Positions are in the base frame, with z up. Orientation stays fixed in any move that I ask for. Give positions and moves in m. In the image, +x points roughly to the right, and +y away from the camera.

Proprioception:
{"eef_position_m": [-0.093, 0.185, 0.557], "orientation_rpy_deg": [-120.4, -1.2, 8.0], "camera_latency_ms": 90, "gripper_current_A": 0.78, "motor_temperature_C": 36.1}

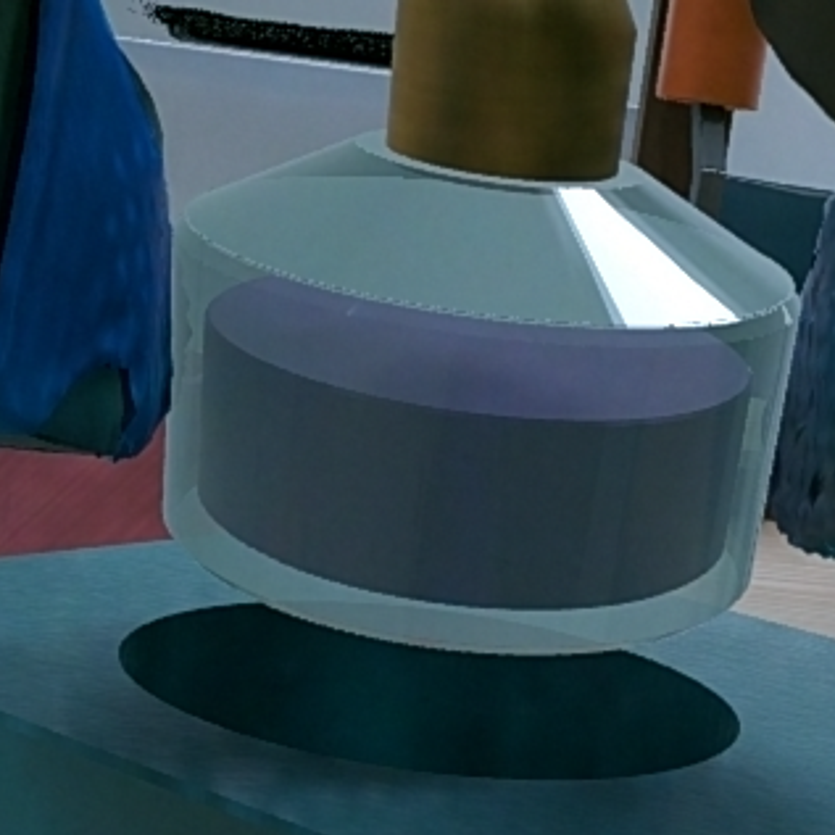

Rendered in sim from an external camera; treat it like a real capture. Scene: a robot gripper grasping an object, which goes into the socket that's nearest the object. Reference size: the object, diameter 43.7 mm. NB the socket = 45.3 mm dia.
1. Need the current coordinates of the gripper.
[-0.093, 0.185, 0.557]
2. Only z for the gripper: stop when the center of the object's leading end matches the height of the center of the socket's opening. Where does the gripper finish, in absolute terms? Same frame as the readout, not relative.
[-0.093, 0.185, 0.547]
